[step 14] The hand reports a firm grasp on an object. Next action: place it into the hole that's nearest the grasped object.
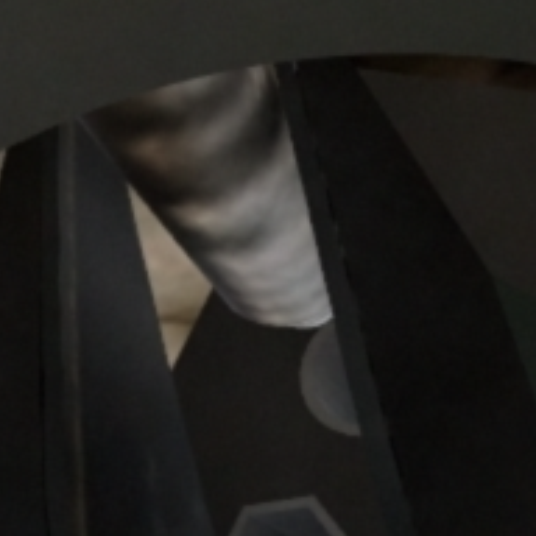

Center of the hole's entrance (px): [368, 367]
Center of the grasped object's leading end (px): [312, 300]
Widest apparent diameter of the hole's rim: 121 px
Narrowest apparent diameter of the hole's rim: 107 px
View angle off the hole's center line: 25°
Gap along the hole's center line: 24.2 mm
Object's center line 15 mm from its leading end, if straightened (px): [251, 218]

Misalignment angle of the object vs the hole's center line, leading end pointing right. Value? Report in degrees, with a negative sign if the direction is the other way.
-1

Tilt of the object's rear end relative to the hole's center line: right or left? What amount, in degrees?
1° right

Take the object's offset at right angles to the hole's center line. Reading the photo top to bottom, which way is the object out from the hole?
Toward the bottom

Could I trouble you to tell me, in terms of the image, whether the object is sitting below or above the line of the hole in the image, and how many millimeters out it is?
Below, 2.6 mm
